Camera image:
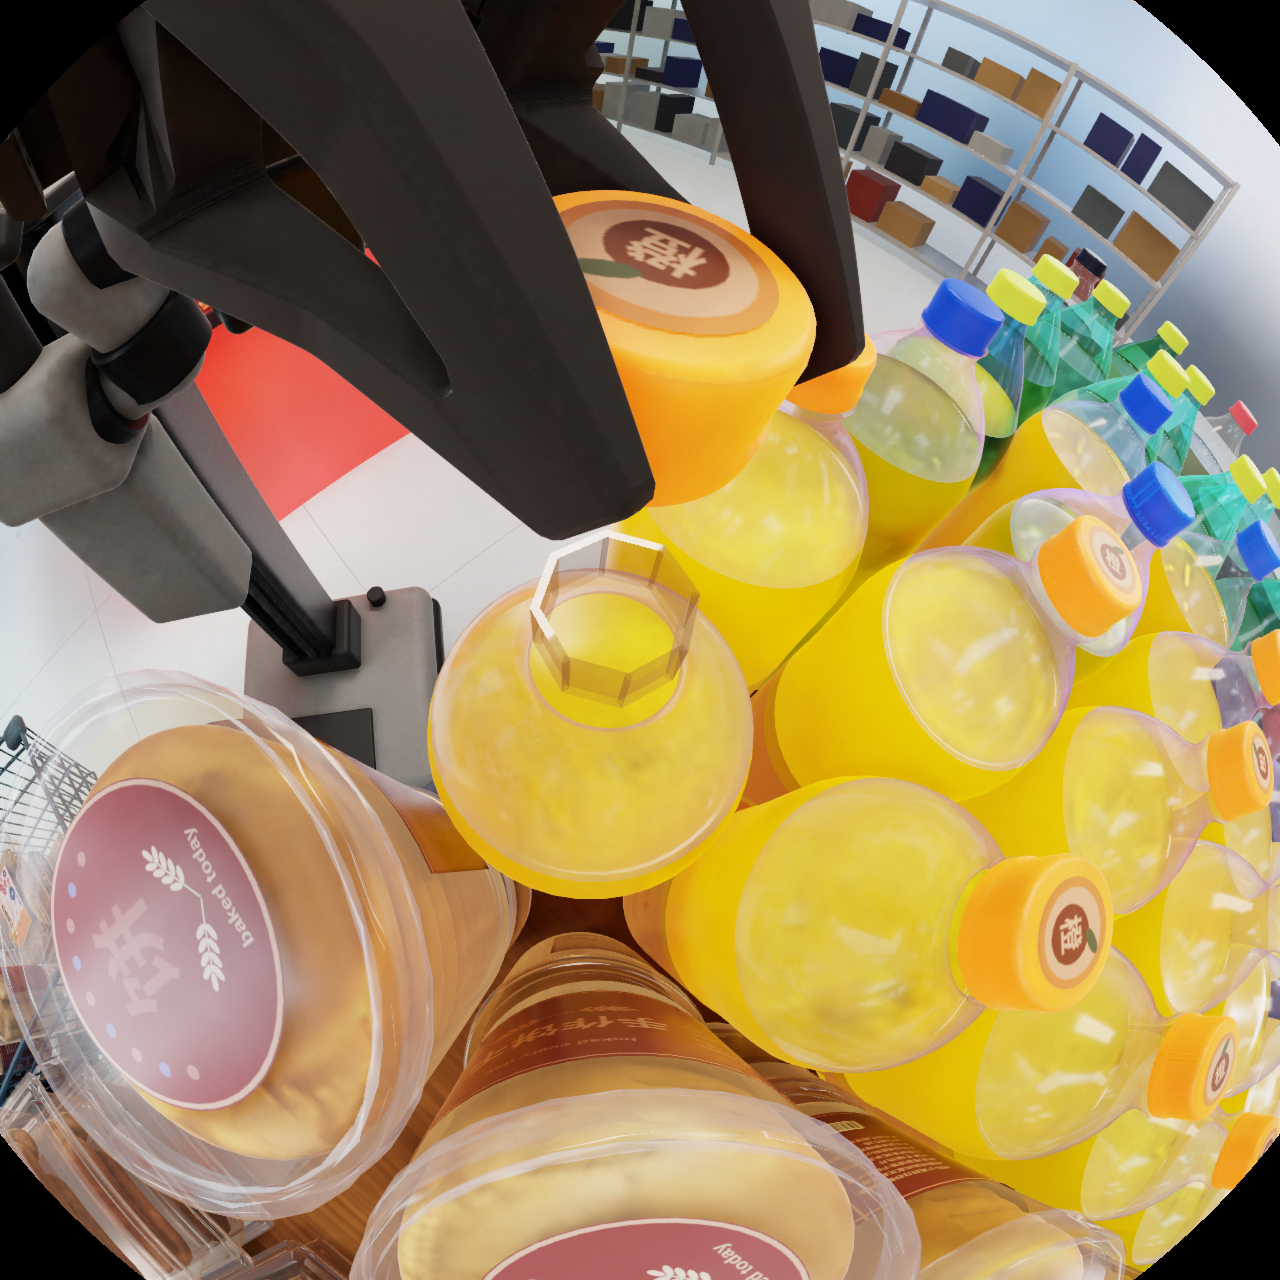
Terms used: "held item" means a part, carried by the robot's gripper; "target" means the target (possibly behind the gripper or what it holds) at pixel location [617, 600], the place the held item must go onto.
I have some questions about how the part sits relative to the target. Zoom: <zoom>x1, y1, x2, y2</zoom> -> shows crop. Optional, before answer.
<zoom>340, 130, 950, 740</zoom>
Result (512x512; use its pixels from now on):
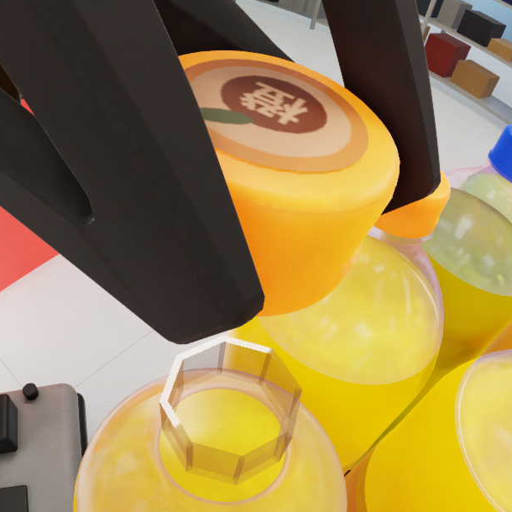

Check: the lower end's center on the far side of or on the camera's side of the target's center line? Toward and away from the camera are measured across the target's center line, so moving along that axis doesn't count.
Far side

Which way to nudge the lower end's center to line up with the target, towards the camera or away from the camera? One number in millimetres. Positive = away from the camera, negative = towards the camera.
-6.6

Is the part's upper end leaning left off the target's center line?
No

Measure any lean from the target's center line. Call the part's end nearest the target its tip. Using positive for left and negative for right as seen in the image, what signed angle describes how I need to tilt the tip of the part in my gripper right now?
-6.7°

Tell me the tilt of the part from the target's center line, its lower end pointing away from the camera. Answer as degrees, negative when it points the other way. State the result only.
4.3

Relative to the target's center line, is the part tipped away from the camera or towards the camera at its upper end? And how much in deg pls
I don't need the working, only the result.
4.3° towards

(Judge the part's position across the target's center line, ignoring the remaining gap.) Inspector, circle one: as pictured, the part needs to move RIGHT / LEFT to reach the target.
Right
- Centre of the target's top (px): (232, 395)
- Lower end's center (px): (236, 212)
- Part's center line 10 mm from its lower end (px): (255, 151)
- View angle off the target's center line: 28.4°
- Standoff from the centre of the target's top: 35.8 mm
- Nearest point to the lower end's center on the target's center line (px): (262, 252)
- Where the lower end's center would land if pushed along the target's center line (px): (216, 361)
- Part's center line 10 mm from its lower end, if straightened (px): (246, 146)
